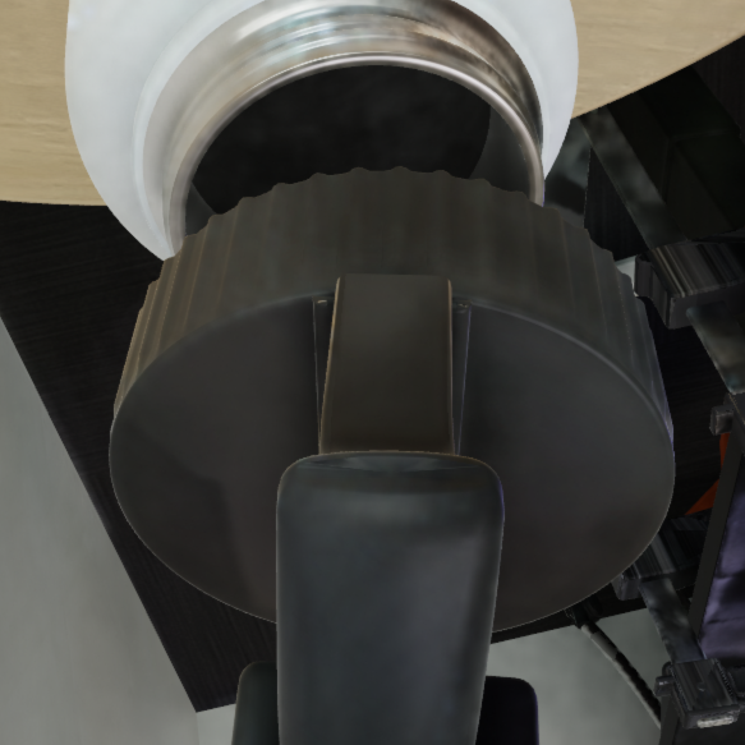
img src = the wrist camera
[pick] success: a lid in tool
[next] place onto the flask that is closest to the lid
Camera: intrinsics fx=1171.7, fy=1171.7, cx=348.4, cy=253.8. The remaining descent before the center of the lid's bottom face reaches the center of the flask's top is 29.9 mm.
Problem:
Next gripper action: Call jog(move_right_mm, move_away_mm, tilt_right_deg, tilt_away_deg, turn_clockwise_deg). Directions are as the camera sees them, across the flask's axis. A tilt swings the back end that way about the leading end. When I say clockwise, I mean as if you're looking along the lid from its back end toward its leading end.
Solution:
jog(1.0, -2.1, 11, 0, 0)
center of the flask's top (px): (361, 221)
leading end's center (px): (391, 369)
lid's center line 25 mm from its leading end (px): (387, 525)
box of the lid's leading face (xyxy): [137, 164, 651, 522]
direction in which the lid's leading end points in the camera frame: [0.05, -0.66, 0.75]
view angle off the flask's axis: 38 degrees
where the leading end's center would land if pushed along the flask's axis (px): (357, 233)
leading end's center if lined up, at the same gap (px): (395, 356)
